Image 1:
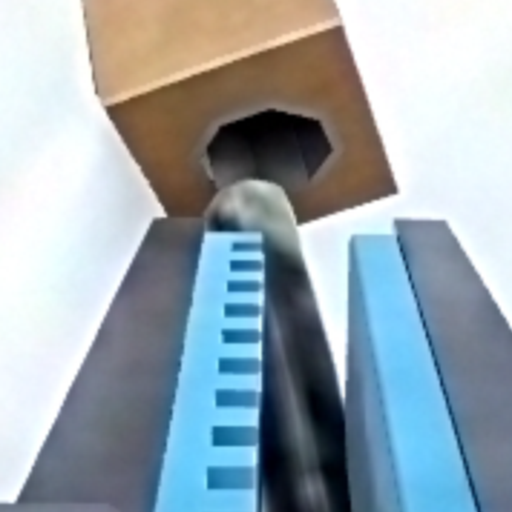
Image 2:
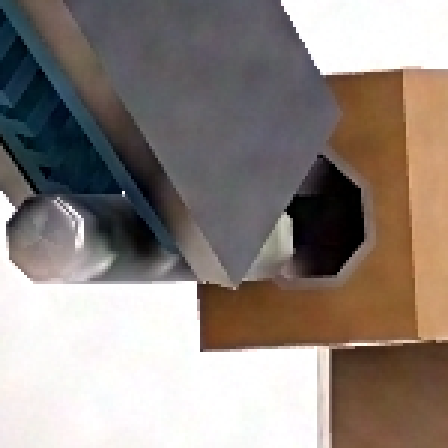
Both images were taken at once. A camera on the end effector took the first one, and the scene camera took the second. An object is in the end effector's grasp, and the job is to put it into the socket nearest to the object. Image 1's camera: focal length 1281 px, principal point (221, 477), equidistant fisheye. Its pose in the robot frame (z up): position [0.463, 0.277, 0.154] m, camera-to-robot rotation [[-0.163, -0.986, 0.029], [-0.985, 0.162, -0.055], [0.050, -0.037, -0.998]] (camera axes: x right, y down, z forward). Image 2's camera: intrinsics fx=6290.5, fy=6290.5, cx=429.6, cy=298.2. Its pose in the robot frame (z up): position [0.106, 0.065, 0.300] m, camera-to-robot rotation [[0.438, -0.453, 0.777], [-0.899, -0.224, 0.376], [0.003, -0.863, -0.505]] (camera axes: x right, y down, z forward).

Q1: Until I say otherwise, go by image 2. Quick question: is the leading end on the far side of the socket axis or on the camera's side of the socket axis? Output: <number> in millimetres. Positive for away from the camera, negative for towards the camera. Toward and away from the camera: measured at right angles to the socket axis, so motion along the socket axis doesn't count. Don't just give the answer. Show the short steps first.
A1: Image 2: leading end at (259, 238), socket at (305, 216)
Image 1: leading end at (245, 201), socket at (266, 154)
Let g be the gap along the axis, d the offset away from image 2's camera, and s the offset downward in image 2
s ≈ 1.7 mm
In image 2 it looks 3.6 mm out along the axis: 0.41 g + 0.91 d = 3.6
In image 1 it looks 3.3 mm out along the axis: 0.74 g + 0.03 d + 0.67 s = 3.3
Solving: g = 2.8 mm, d = 2.7 mm
Answer: 2.7
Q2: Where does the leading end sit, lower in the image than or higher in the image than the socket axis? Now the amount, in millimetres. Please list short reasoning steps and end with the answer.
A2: Leading end at (259, 238), socket at (305, 216)
Gap along the axis ≈ 2.7 mm
Pushed straight in, it lands at (273, 238)
Its miss has a component of 21.8 px down in the image
Scale that way ≈ 12.62 px/mm
Offset = 21.8 / 12.62 = 1.7 mm
Answer: 1.7 mm lower
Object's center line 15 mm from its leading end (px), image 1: (278, 350)
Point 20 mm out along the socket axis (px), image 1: (319, 352)
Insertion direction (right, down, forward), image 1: [-0.17, -0.86, 0.48]
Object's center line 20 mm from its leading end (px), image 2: (146, 238)
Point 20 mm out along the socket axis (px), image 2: (198, 216)
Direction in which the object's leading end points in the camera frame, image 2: [0.40, -0.01, 0.91]
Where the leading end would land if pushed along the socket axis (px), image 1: (239, 176)
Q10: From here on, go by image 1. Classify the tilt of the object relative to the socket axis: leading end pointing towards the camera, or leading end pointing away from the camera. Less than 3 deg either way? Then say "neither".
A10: neither
